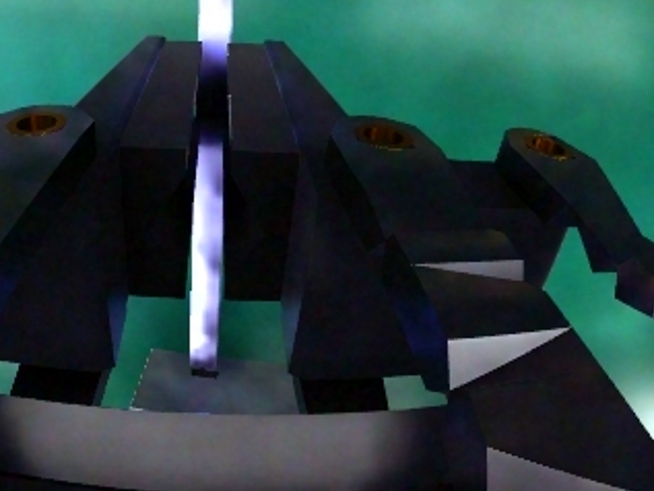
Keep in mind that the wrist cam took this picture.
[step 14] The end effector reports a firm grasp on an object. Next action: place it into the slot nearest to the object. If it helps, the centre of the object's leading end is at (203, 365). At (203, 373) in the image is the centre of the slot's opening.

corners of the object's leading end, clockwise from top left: (192, 361), (216, 365), (214, 370), (190, 365)
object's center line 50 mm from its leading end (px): (209, 185)
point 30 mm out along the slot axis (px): (206, 281)
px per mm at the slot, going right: 3.8
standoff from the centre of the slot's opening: 2.7 mm
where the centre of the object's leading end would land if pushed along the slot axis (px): (203, 372)

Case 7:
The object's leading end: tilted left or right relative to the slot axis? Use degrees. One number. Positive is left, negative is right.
0

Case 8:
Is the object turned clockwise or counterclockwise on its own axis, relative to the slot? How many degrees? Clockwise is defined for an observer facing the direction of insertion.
Can't tell exactly from this view: probably between 29 deg clockwise and 0 deg. I'd look again from closer, or from another side.

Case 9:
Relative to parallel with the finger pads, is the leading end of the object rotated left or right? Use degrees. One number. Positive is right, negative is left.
0

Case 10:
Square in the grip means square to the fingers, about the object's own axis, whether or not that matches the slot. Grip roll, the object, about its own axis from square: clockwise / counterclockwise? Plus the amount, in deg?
Hard to tell from this view: probably between 26 deg clockwise and 3 deg counterclockwise. I'd look again from closer, or from another side.

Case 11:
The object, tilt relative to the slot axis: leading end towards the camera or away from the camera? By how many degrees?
towards, 4 deg
